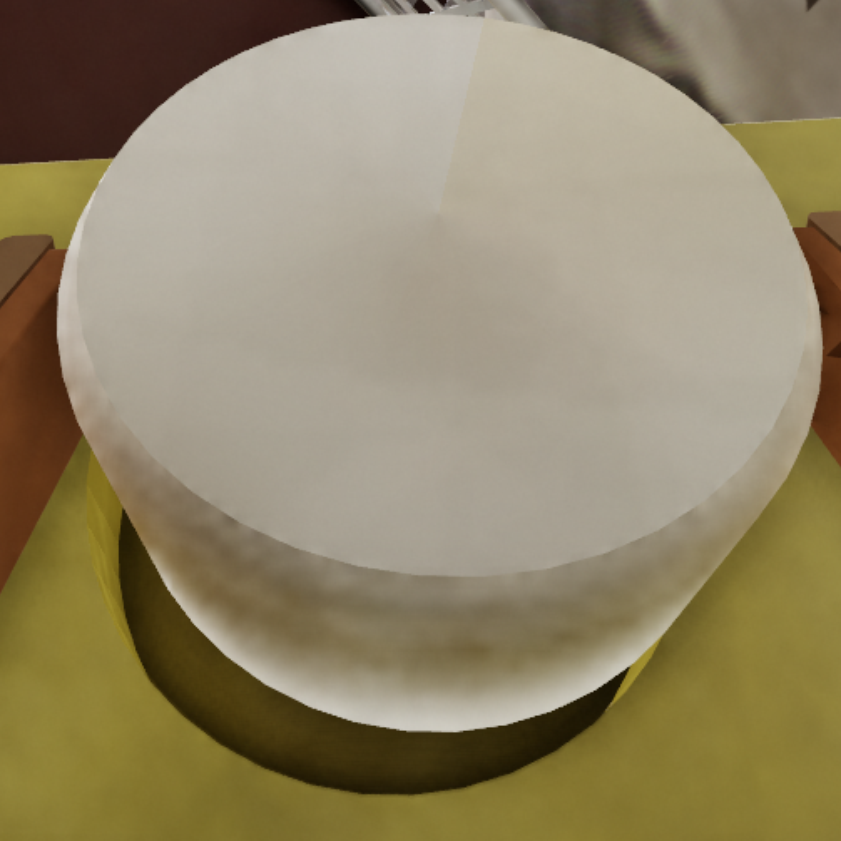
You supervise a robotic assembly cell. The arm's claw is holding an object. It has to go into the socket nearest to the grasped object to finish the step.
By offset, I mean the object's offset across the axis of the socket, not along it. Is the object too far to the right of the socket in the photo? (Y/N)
Y
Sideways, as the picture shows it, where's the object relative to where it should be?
Too far right
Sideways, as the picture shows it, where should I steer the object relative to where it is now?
Further left
